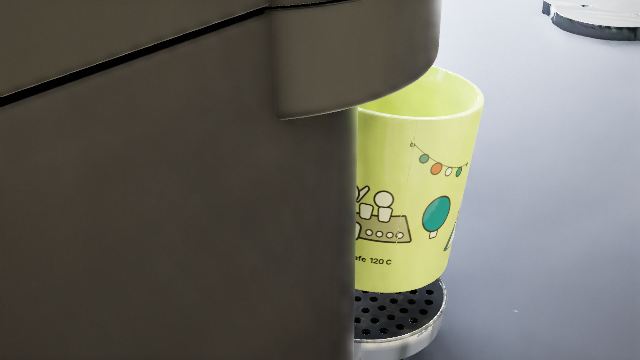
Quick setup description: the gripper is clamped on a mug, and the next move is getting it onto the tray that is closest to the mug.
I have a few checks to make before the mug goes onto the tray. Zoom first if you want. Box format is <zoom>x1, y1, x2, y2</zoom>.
<zoom>120, 0, 480, 360</zoom>
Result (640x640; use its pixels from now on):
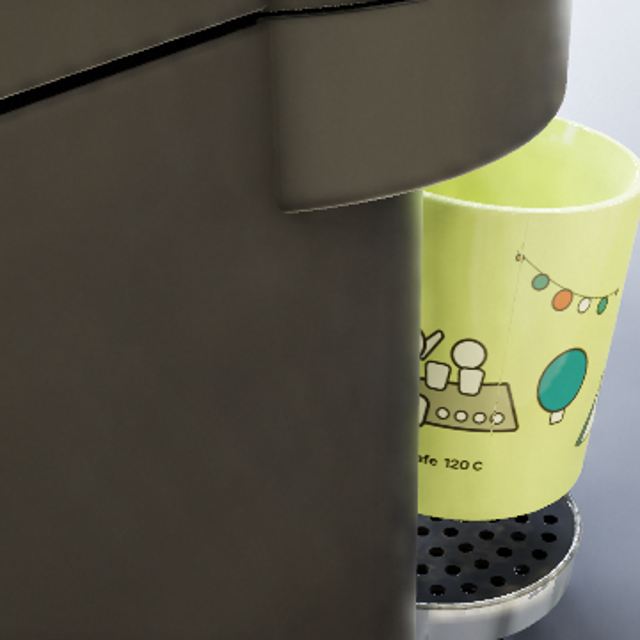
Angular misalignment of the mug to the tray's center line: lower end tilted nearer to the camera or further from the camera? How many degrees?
Nearer, 1°
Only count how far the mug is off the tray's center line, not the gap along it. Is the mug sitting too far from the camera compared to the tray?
Yes
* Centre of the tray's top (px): x=430, y=519
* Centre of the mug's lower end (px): x=447, y=440
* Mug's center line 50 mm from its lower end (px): x=469, y=297
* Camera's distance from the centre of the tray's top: 41.0 cm
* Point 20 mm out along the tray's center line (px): x=431, y=466
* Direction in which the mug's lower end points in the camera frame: [-0.10, 0.88, 0.46]
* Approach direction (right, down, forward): [0.01, 0.88, 0.48]
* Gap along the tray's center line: 23.4 mm
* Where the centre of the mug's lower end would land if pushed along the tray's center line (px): x=445, y=502
